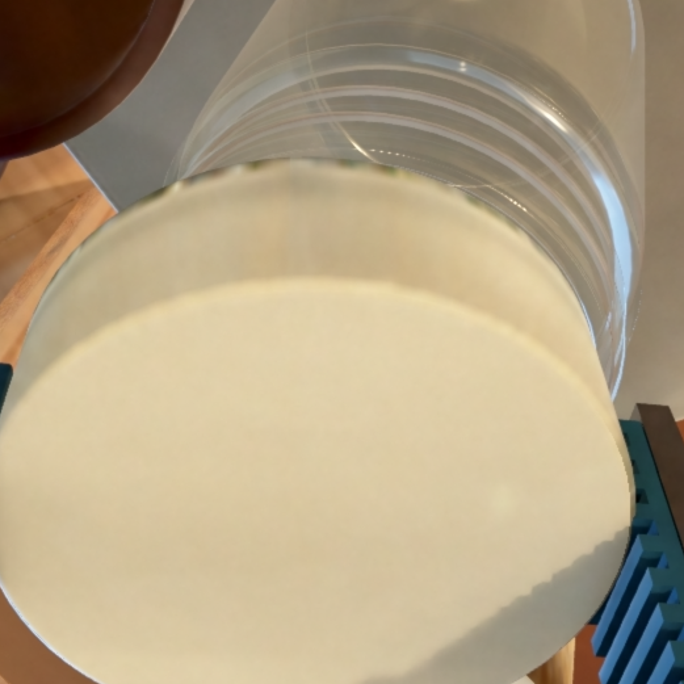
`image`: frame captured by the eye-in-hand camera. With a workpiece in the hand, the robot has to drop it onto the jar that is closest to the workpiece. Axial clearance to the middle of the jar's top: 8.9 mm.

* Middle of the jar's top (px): (365, 367)
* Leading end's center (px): (312, 410)
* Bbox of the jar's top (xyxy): [130, 143, 615, 539]
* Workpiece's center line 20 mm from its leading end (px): (312, 548)
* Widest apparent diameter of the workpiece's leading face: 572 px
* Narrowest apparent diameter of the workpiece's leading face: 438 px
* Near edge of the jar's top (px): (437, 158)
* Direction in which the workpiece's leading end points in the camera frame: [-0.04, -0.64, 0.76]
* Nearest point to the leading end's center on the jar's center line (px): (349, 417)
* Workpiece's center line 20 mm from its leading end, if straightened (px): (265, 544)
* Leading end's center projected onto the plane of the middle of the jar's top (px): (329, 361)

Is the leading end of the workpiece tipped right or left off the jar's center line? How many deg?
Left, 13 deg
